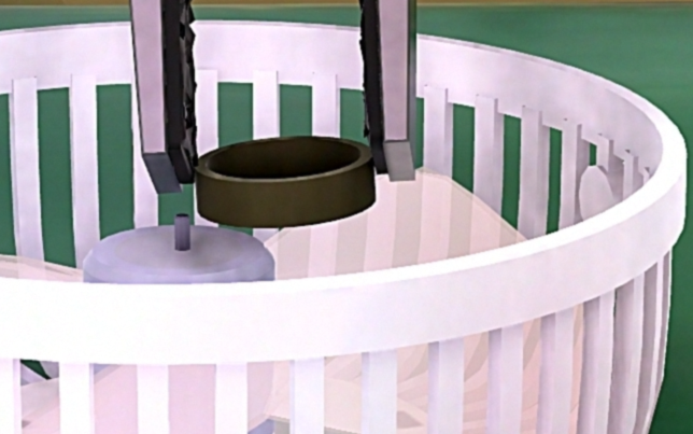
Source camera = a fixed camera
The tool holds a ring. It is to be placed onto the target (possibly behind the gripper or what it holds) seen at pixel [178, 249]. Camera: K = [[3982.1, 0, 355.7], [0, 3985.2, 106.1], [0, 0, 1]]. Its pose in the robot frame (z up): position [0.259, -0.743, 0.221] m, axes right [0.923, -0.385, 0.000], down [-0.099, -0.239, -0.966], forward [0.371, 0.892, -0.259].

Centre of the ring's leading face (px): (286, 203)
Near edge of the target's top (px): (177, 277)
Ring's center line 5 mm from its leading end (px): (284, 173)
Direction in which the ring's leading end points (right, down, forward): [0.06, 0.97, 0.24]
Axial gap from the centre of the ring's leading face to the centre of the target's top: 0.0067 m
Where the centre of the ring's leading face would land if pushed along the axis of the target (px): (287, 244)
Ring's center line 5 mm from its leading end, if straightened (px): (286, 173)

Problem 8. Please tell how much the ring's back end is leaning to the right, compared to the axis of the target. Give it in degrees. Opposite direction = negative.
-4

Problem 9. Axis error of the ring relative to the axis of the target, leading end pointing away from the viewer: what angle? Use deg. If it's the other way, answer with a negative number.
-1

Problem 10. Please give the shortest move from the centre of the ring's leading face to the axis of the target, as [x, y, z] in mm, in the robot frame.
[-17.0, 3.9, 0.0]

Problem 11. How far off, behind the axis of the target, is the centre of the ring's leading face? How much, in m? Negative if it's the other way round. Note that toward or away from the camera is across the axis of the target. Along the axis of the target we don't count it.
+0.0024

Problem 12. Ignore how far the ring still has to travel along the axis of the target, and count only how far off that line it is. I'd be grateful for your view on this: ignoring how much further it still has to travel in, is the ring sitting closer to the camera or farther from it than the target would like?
farther

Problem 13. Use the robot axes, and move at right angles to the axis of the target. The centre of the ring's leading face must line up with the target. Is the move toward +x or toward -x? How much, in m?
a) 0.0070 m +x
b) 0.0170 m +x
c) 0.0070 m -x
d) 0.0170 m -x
d

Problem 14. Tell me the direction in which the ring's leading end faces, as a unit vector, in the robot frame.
[0.05, -0.05, -1.00]
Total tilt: 4°
